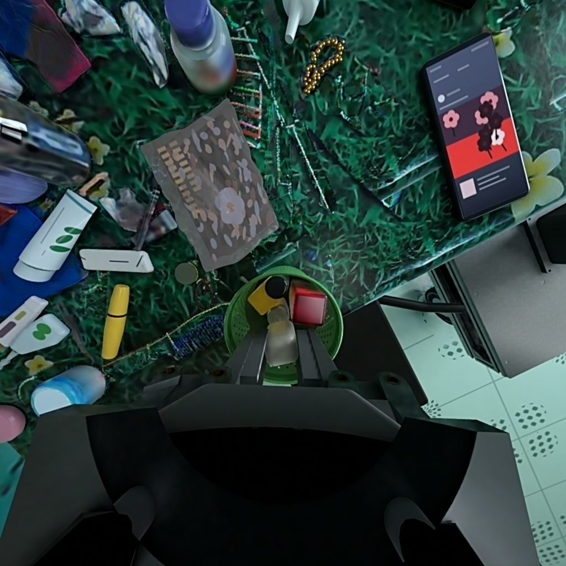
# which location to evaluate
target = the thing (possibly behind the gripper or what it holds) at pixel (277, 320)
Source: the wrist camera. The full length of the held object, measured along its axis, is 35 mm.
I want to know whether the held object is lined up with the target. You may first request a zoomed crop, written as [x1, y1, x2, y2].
[220, 280, 320, 380]
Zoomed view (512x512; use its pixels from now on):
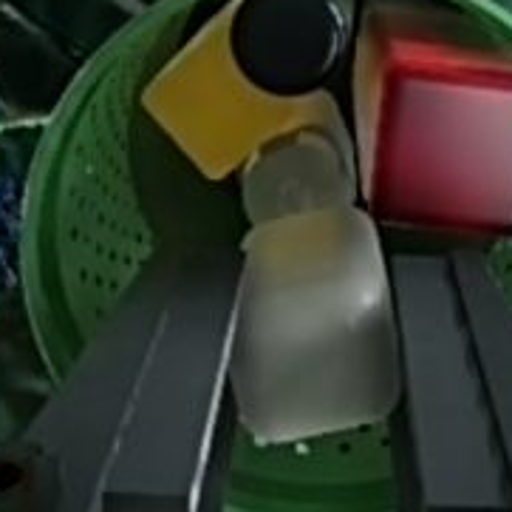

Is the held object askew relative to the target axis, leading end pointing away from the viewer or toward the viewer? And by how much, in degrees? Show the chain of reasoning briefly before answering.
If it were straight, the held object would be seen about 23° from end-on
It's seen about 20° from end-on
Its tail end leans 23 - 20 = 3° toward the viewer, so its leading end points away from the viewer
=> Away, 3 degrees

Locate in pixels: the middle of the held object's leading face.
(315, 273)

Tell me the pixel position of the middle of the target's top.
(294, 205)

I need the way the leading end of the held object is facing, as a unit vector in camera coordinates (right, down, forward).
[0.01, -0.11, 0.99]

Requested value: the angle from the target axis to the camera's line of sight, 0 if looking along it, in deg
20 degrees

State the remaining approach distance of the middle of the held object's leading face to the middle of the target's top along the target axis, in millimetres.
32.2 mm

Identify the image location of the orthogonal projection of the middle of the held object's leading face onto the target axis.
(287, 274)

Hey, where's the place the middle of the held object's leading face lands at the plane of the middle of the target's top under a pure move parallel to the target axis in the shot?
(318, 204)
